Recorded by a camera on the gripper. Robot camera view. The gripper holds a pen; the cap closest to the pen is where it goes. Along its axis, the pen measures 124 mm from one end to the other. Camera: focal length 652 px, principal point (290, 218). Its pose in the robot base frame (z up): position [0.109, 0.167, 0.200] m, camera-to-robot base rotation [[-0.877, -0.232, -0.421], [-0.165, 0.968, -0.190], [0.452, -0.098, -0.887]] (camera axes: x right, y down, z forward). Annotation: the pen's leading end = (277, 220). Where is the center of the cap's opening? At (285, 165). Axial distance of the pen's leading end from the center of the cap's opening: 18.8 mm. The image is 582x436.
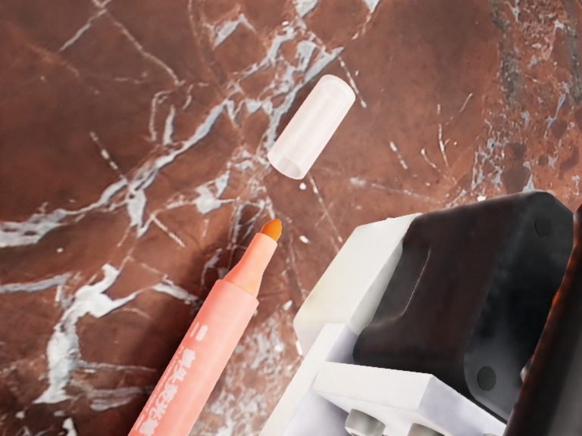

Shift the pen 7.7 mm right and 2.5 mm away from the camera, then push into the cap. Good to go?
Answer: Not yet. That move goes the wrong way. Swing the pen's tail end 4 degrees left, pivoting on its leading end. Move the pen 7.7 mm left and 2.5 mm away from the camera. Then slide it straight in.

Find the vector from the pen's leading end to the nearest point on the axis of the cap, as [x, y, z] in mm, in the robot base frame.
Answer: [6.1, -2.8, -4.7]

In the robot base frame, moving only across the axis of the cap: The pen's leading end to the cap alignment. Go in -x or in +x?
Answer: +x

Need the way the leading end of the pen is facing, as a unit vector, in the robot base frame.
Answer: [-0.34, -0.94, 0.00]
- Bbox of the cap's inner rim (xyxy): [271, 154, 300, 176]
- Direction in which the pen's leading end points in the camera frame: [0.45, -0.83, 0.33]
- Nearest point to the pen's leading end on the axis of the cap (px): (255, 209)
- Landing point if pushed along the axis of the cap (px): (306, 176)
